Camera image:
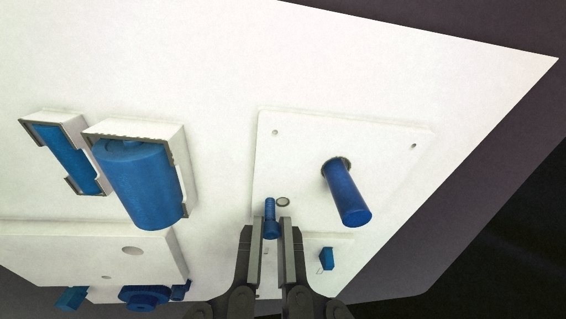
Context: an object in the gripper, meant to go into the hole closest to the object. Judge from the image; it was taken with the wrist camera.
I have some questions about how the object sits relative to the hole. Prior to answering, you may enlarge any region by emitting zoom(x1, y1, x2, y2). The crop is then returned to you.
zoom(210, 180, 310, 280)
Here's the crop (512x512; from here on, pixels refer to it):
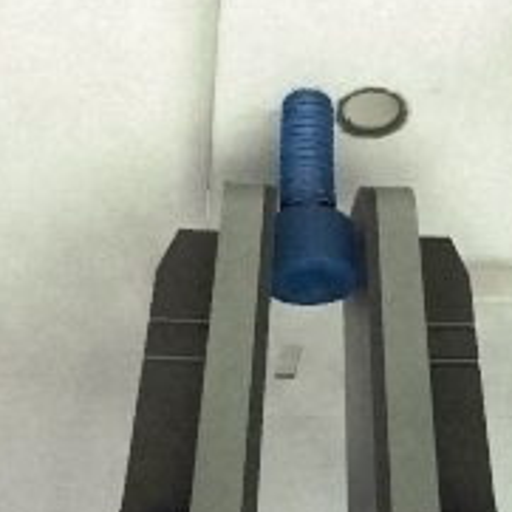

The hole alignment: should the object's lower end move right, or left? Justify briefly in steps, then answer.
Leading end at (307, 104), hole at (370, 113)
Gap along the axis ≈ 0.8 mm
Pushed straight in, it lands at (307, 100)
Its miss has a component of 62.6 px left
Scale that way ≈ 6.54 px/mm
Offset = 62.6 / 6.54 = 9.6 mm
So: Right

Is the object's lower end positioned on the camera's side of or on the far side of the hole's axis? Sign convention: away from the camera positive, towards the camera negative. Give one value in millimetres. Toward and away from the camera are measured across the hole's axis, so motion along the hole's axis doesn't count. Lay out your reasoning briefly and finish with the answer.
Leading end at (307, 104), hole at (370, 113)
Gap along the axis ≈ 0.8 mm
Pushed straight in, it lands at (307, 100)
Its miss has a component of 16.0 px towards the camera
Scale that way ≈ 4.28 px/mm
Offset = 16.0 / 4.28 = 3.7 mm
So: -3.7
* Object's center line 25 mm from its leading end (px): (310, 262)
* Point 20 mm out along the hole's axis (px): (379, 229)
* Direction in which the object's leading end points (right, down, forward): [-0.07, -0.65, 0.75]
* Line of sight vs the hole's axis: 51°
